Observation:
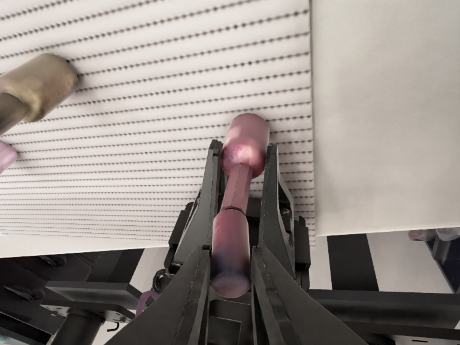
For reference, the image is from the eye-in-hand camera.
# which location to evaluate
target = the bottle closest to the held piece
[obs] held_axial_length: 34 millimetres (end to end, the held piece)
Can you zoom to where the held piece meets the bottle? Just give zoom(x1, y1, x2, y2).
zoom(170, 200, 300, 330)
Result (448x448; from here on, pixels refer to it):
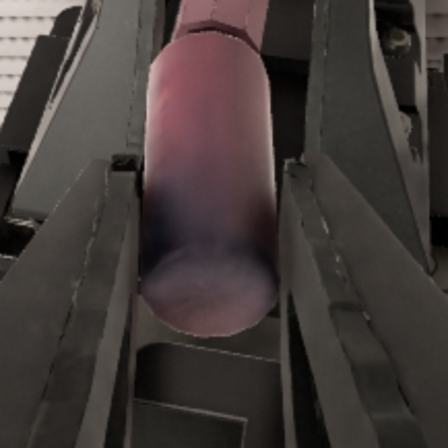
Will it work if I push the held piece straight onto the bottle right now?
Not yet. Swing the held piece's tail end 7.7° left and 18.9° away from the camera, pivoting on its leading end. Then guide it straight on.
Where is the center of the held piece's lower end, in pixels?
[207, 78]
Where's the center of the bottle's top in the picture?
[215, 47]
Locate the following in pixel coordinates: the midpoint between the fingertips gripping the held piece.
[208, 202]
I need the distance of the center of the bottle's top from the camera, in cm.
12.3 cm
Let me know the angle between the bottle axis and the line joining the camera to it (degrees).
55.3°
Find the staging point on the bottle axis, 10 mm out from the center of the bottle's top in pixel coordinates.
[202, 110]
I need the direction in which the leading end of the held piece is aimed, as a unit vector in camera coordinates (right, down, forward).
[0.00, -0.47, 0.88]
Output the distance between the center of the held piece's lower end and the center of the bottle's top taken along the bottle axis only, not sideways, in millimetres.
5 mm
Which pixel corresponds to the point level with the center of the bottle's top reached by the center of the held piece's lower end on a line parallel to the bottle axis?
[214, 46]
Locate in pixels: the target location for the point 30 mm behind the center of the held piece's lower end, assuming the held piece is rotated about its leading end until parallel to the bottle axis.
[161, 307]
